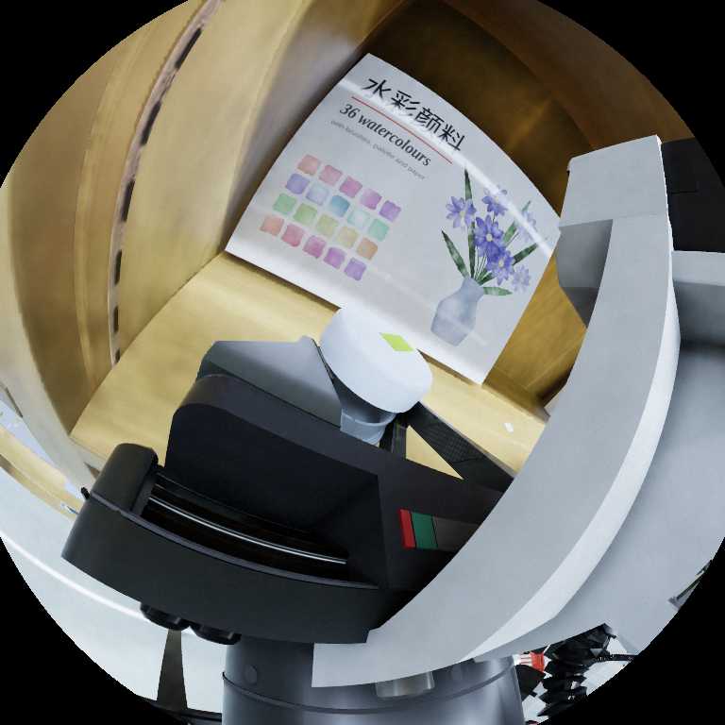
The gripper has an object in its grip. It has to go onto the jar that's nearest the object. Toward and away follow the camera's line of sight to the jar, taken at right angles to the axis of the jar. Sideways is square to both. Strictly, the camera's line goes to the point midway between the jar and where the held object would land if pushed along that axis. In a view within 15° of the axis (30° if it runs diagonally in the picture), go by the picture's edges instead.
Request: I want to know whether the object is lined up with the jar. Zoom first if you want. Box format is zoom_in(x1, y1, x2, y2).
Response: zoom_in(270, 260, 460, 450)
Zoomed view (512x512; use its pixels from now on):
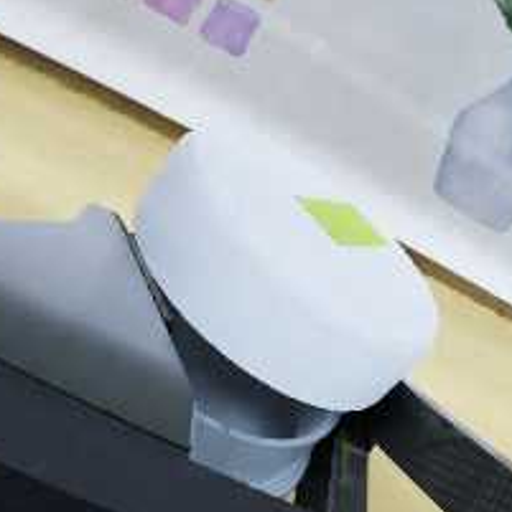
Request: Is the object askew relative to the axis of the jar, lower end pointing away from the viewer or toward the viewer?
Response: Toward
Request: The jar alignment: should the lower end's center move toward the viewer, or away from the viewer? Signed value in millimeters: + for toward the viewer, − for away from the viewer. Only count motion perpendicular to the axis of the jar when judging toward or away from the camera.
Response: 6
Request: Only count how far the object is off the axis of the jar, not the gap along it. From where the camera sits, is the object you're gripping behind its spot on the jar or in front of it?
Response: Behind
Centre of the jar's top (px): (236, 324)
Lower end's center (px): (264, 291)
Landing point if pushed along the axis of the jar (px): (251, 306)
